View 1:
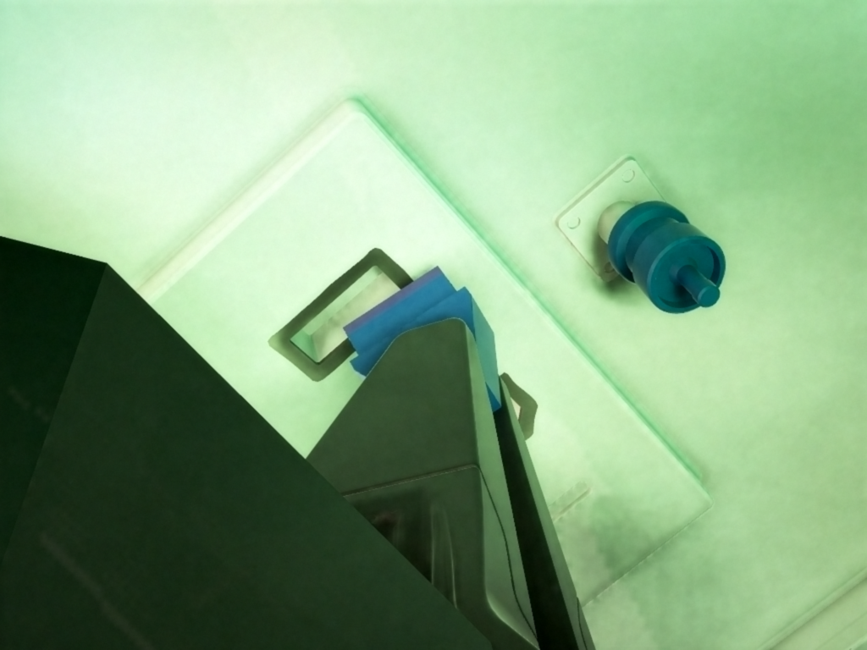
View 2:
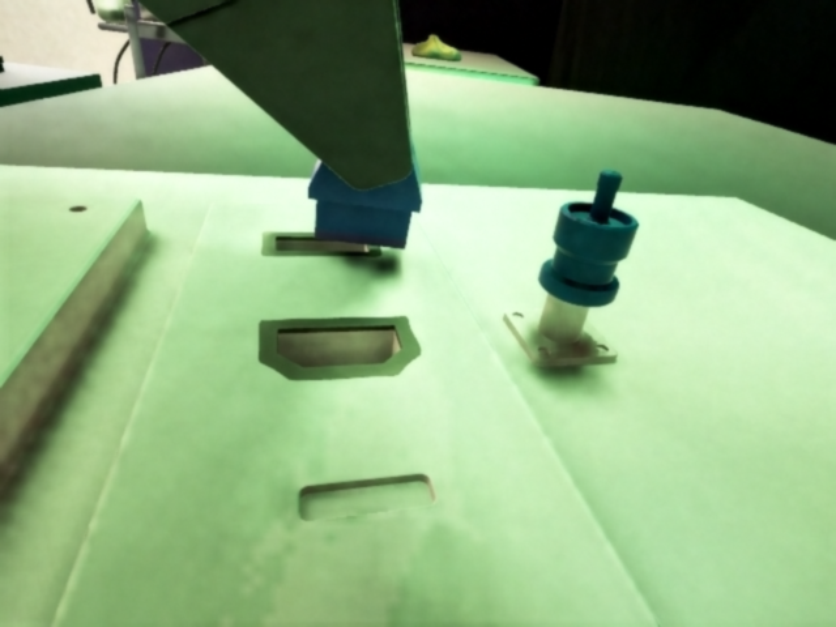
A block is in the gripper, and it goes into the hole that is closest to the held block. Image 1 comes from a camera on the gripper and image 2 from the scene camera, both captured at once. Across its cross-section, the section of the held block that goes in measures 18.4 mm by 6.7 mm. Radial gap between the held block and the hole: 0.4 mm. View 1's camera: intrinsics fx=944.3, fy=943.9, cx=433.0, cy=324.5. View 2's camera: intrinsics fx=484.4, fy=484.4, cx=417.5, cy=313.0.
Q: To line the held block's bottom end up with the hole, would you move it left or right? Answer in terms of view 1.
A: Left
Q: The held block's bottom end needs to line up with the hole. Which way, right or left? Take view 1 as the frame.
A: Left
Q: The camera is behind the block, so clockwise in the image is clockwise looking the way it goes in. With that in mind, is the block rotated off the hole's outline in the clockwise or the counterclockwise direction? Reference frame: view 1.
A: It's rotated off in the clockwise direction.
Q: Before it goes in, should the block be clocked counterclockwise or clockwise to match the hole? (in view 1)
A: counterclockwise
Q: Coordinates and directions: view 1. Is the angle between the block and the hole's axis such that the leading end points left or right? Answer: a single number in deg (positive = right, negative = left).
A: -5
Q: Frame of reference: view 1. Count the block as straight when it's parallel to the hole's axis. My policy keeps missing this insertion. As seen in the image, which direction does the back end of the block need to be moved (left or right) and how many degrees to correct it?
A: Left, 5 degrees
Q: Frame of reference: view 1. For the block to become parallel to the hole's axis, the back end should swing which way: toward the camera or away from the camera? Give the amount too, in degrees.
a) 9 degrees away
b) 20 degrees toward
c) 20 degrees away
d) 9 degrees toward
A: d
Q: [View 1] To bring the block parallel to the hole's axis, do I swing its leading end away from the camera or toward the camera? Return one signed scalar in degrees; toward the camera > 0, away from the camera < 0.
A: -9
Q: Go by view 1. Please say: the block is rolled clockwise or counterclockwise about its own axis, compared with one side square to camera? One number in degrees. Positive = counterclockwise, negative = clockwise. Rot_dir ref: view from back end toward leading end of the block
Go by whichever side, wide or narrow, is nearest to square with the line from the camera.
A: +3
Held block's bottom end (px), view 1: [398, 309]
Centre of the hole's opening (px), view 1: [346, 316]
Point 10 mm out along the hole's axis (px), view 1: [356, 345]
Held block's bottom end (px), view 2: [361, 235]
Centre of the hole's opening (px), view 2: [322, 243]
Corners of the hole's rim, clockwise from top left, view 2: [275, 236], [365, 237], [370, 251], [274, 250]
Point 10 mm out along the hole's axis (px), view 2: [322, 198]
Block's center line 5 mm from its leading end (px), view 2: [363, 214]
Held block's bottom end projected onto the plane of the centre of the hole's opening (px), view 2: [360, 251]
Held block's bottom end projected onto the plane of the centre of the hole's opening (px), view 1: [394, 299]
